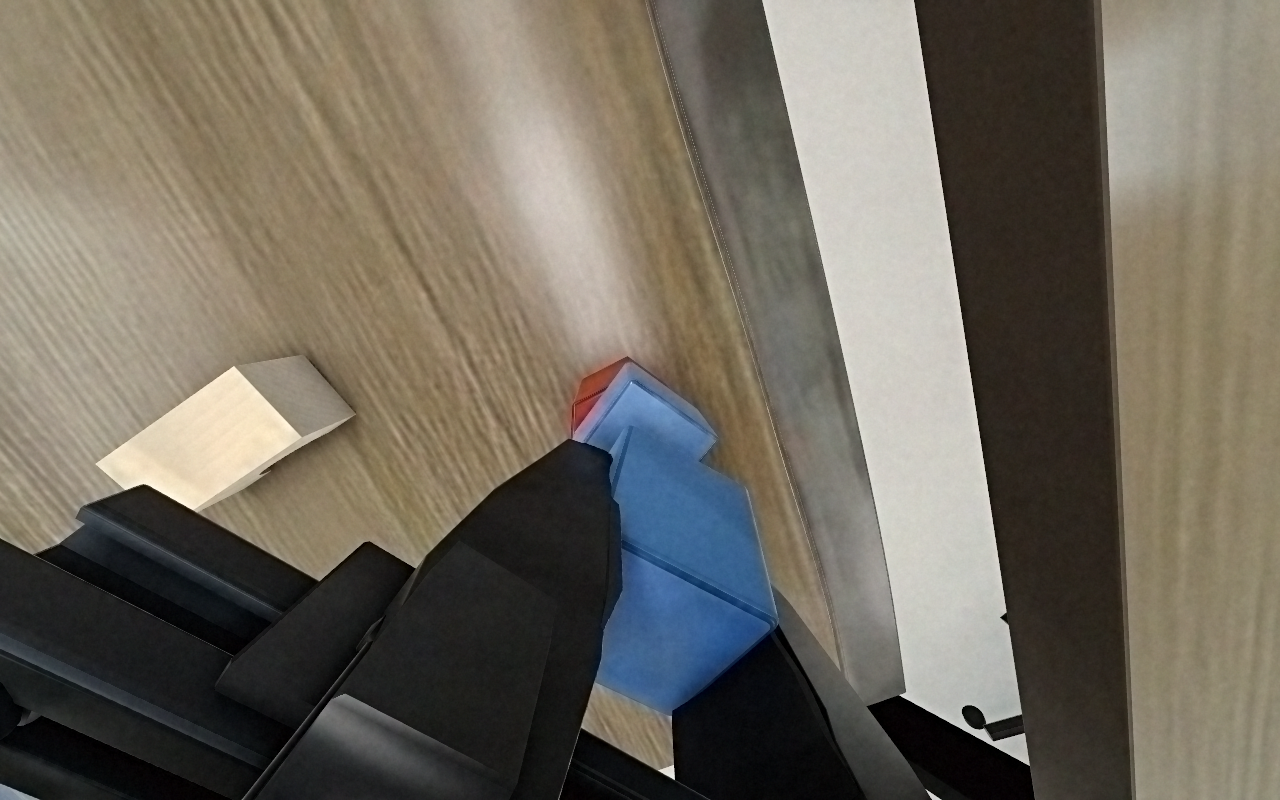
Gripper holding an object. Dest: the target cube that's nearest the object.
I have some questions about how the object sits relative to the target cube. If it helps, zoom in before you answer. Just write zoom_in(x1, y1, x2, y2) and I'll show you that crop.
zoom_in(410, 340, 820, 750)
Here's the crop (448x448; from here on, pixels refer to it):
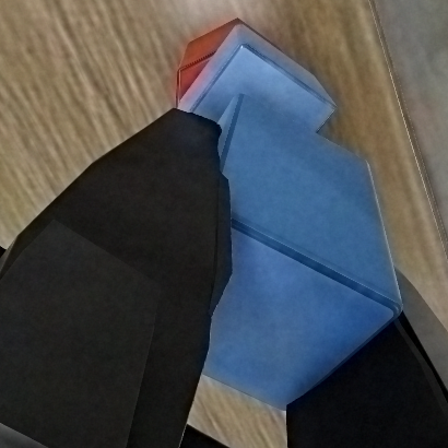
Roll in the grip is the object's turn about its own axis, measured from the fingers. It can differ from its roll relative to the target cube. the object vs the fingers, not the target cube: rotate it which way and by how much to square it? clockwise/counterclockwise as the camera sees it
clockwise, 8.4°
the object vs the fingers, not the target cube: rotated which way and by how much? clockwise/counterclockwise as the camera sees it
counterclockwise, 8.4°
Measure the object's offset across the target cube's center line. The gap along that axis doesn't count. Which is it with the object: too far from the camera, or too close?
Too far from the camera, 5.8 mm.
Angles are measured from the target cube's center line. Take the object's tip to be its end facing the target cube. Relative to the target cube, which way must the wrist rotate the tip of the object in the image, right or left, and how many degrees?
Left, 11.8 degrees
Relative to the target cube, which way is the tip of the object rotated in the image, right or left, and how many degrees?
Right, 11.8 degrees
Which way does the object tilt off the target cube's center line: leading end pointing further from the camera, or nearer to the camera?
nearer
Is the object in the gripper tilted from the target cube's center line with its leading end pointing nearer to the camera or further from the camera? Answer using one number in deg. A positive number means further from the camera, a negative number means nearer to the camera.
-7.2
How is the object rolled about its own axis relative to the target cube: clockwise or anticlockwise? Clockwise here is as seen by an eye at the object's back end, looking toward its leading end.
anticlockwise
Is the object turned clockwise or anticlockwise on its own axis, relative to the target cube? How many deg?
anticlockwise, 7.4 deg
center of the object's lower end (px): (267, 181)
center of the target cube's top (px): (252, 125)
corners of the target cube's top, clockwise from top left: (242, 38), (340, 108), (262, 203), (164, 142)
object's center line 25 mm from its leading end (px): (253, 294)
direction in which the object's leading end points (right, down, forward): [0.11, -0.39, 0.91]
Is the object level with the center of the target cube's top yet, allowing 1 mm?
no
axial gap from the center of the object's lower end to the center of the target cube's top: 15.5 mm
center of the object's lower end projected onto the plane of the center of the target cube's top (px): (260, 147)
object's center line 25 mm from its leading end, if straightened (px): (285, 273)
